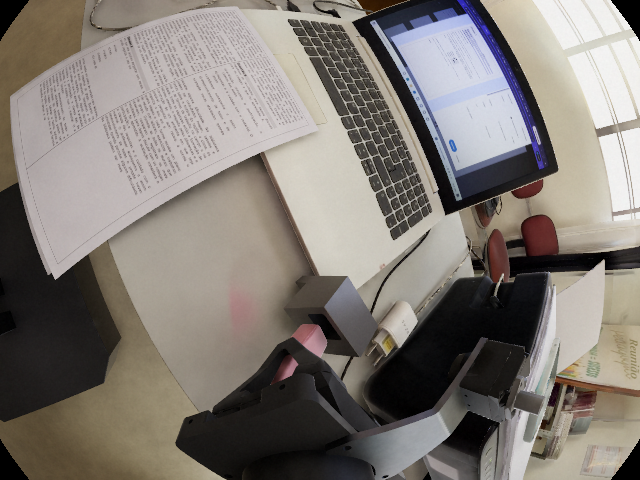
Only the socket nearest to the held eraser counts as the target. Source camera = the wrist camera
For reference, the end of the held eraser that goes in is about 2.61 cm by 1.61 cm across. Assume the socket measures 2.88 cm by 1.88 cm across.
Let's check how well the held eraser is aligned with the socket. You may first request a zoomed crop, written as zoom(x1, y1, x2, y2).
zoom(250, 260, 370, 380)
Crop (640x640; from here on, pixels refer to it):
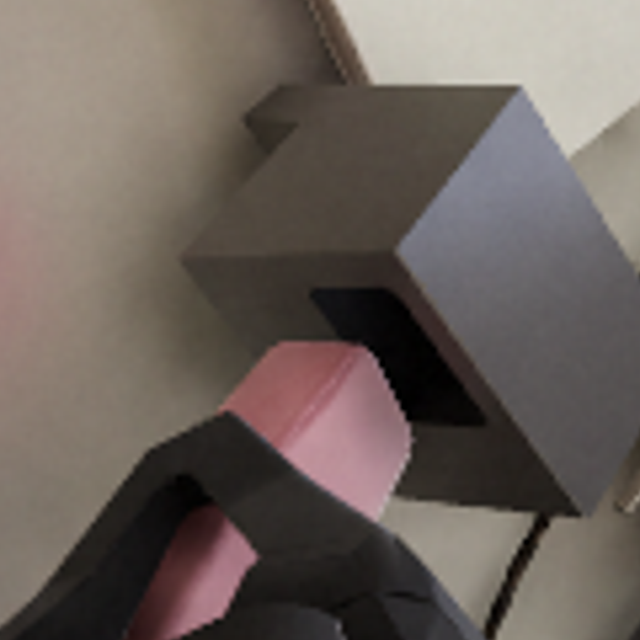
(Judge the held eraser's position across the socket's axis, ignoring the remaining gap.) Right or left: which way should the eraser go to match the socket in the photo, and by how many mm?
Right, 3.4 mm
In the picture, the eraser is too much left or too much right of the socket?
Too much left
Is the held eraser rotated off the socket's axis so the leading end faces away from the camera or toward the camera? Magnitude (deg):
away, 7°
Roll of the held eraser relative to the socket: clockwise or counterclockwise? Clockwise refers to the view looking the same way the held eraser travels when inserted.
clockwise
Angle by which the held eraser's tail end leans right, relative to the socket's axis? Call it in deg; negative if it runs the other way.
+4
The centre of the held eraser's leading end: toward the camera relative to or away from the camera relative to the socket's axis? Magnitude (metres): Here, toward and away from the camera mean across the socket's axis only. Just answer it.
away, 0.0080 m
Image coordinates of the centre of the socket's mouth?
x=398, y=359
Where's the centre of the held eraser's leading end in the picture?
x=351, y=383
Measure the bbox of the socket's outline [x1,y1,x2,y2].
[303, 286, 494, 428]
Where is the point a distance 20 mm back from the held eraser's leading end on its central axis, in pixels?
x=288, y=482
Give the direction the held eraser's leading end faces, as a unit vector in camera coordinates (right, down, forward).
[0.43, -0.47, 0.77]
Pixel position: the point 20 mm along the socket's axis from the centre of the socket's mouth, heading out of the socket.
x=322, y=460
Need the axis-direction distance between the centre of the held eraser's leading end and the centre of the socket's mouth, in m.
0.0037 m
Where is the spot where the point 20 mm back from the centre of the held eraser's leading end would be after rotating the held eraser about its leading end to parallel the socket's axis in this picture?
x=274, y=482
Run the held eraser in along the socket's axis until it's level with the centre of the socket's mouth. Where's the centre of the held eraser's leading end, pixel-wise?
x=364, y=366
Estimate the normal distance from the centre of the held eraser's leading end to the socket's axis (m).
0.0087 m
